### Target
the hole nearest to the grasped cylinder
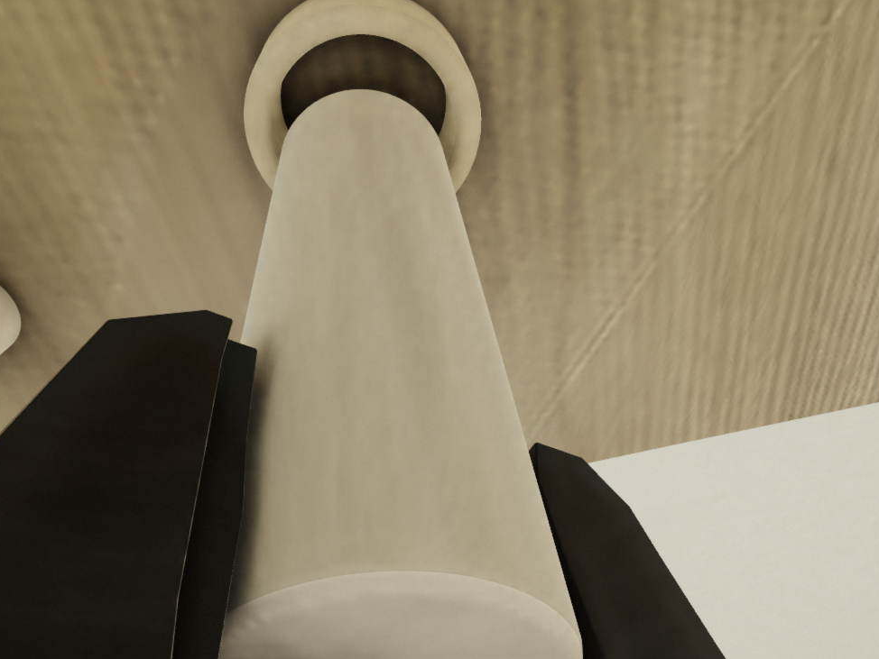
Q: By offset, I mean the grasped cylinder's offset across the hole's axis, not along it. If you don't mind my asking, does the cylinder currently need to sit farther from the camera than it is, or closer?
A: closer
